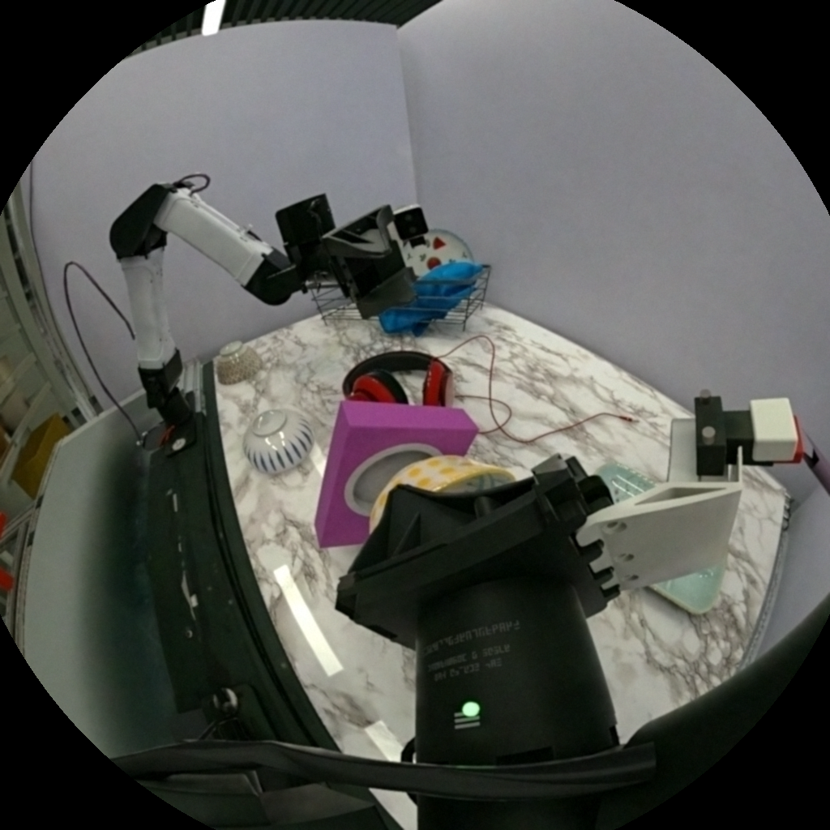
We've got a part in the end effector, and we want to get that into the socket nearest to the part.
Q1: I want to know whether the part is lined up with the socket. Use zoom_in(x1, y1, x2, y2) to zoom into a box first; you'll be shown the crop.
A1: zoom_in(300, 350, 510, 560)
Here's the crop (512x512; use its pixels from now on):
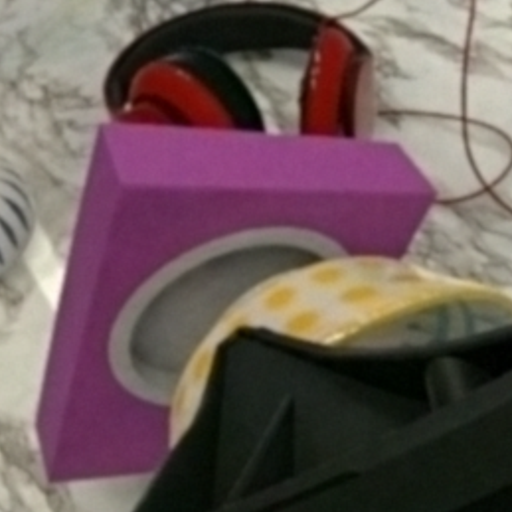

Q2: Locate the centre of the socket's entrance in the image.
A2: (237, 326)

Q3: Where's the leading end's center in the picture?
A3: (279, 329)

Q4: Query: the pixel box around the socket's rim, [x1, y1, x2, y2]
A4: [128, 243, 338, 395]

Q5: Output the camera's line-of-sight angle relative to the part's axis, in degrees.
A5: 55

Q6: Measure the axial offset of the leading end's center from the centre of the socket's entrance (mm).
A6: 12.6

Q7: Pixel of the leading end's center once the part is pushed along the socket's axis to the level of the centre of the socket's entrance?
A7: (265, 301)

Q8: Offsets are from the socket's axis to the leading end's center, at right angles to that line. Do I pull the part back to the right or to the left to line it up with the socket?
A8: left

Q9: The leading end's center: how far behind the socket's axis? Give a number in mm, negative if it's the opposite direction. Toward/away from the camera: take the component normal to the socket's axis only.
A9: -6.1

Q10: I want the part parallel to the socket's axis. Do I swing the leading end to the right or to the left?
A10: right

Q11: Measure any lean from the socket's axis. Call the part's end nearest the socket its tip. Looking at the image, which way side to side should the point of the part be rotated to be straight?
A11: Right
